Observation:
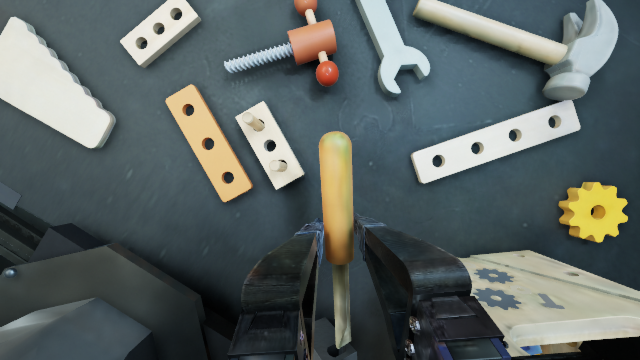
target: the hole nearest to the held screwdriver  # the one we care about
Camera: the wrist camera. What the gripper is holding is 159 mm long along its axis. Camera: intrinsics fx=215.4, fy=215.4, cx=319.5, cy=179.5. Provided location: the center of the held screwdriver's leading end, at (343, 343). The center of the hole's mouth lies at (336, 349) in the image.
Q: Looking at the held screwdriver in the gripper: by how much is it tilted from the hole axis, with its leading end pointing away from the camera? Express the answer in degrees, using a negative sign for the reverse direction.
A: +13
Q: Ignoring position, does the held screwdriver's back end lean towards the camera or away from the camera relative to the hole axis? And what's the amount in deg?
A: Towards, 13°
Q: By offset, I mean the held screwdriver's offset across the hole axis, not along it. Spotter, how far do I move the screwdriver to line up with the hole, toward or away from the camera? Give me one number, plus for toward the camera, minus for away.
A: -4.2 mm
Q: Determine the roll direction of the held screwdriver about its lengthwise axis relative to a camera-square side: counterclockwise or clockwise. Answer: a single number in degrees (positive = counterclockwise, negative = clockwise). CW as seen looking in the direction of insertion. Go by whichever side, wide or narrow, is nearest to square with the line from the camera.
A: +33
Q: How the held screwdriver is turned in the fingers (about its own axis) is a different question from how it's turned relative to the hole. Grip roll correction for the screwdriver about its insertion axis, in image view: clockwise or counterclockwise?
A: clockwise
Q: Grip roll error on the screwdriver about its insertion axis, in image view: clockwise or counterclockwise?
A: counterclockwise
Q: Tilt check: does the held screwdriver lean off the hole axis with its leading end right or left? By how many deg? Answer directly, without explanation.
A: 0°
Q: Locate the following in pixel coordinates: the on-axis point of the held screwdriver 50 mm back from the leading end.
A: (341, 288)
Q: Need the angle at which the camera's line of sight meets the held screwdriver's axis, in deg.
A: 38°
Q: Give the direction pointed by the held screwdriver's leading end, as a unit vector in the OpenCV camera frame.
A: [0.06, 0.97, 0.24]
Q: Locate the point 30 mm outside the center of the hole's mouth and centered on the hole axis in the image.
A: (335, 312)
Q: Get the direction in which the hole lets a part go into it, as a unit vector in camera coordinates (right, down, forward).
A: [0.04, 1.00, 0.03]
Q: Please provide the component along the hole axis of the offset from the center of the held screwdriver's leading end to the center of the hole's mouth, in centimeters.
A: 0.79 cm
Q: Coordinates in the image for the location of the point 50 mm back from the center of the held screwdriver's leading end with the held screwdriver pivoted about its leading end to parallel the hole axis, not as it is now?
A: (341, 279)
